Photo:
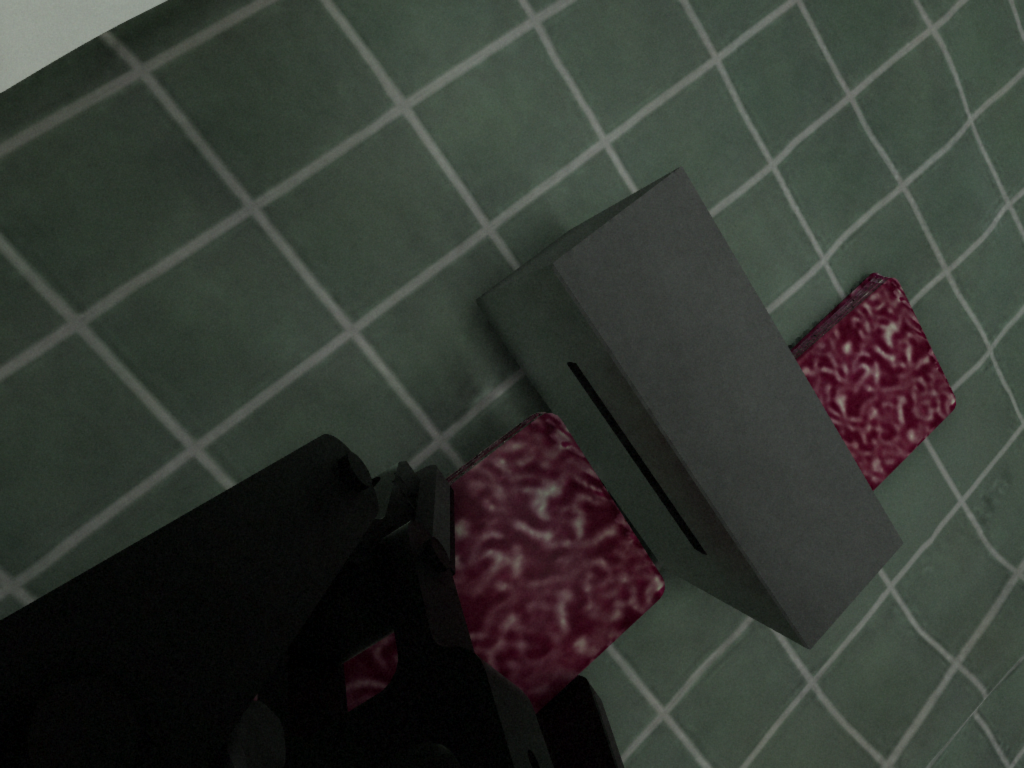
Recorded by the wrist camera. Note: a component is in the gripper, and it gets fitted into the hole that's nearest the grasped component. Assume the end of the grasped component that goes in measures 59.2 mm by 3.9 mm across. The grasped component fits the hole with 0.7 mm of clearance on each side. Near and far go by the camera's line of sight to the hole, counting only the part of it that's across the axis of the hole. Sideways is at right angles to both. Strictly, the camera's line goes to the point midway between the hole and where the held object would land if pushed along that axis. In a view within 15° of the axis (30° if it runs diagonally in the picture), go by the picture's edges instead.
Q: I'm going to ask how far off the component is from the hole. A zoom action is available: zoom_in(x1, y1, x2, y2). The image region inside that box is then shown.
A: zoom_in(340, 130, 830, 620)
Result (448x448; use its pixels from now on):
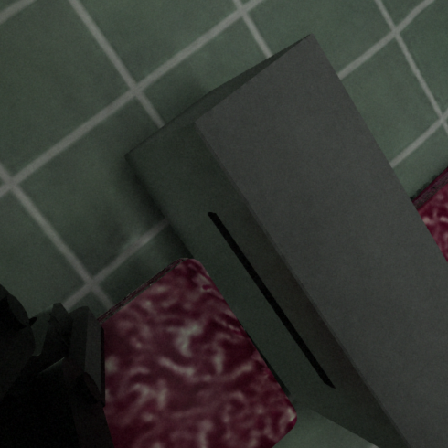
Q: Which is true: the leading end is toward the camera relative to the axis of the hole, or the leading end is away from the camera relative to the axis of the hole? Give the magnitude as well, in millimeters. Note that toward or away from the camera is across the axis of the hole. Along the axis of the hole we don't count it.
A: 5.4 mm away
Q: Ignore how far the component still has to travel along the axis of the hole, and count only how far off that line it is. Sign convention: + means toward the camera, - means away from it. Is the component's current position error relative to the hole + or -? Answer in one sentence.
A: The error is -.
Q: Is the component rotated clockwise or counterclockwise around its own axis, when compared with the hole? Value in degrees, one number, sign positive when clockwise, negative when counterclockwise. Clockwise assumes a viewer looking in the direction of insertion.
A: +3
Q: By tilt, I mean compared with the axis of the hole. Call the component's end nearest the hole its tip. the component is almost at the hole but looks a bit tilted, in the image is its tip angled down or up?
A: its tip is angled down.
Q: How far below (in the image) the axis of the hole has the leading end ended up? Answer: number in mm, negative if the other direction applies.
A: +2.5
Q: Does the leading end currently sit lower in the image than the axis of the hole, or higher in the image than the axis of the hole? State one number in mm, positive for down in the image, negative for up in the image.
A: +2.5
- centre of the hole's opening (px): x=273, y=303
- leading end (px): x=248, y=338
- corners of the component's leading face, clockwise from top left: x=193, y=254, x=199, y=255, x=299, y=415, x=291, y=410
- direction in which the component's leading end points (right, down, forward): [0.79, -0.57, 0.24]
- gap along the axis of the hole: 10.1 mm
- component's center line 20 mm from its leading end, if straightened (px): x=193, y=389
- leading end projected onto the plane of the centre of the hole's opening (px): x=275, y=314
